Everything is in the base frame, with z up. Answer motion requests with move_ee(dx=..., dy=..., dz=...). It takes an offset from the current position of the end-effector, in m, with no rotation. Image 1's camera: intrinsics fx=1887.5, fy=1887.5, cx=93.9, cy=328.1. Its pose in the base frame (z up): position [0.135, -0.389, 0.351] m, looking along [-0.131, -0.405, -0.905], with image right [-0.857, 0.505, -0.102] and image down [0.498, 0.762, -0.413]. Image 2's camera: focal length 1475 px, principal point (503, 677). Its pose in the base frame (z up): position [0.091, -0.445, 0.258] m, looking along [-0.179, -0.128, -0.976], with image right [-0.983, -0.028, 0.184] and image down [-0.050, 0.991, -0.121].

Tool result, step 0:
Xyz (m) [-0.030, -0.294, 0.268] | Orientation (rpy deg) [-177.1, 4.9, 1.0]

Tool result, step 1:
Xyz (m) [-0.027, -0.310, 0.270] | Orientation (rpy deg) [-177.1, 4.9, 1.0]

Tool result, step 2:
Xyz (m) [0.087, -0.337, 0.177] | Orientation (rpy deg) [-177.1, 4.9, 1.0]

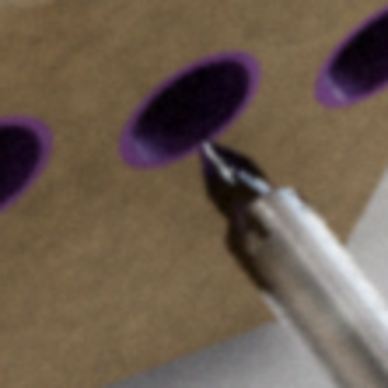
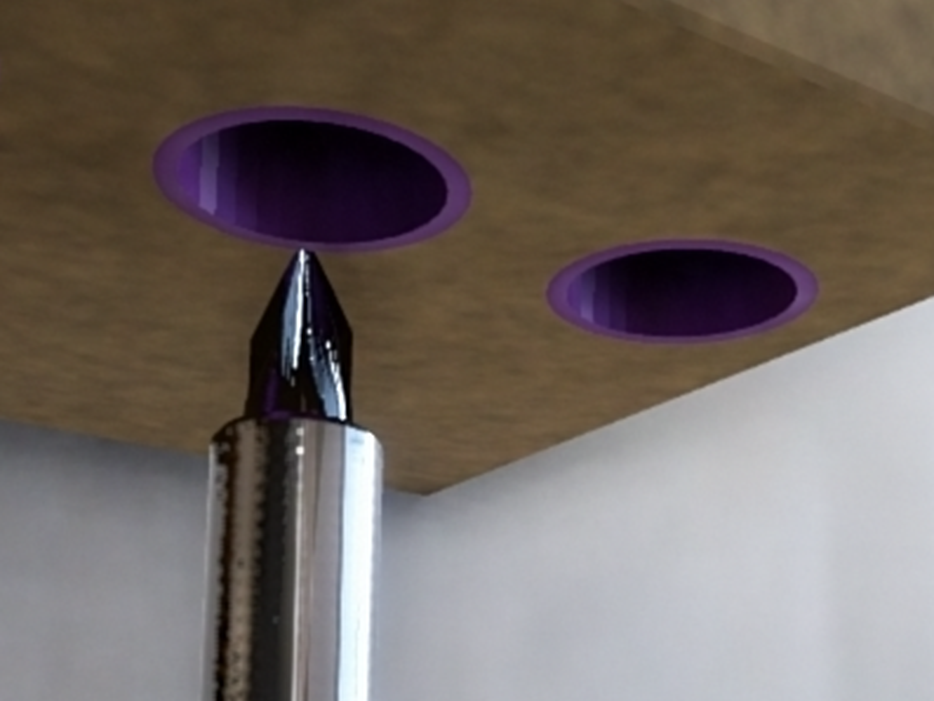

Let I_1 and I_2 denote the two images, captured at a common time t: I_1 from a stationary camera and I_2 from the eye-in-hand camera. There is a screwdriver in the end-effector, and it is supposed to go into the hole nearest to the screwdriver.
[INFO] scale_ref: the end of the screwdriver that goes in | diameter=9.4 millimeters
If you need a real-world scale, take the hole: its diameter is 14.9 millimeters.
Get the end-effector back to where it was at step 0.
move_ee(dx=-0.117, dy=0.043, dz=0.091)
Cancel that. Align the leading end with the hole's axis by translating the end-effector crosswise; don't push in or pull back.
move_ee(dx=0.000, dy=0.000, dz=0.002)
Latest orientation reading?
[-177.1, 4.9, 1.0]
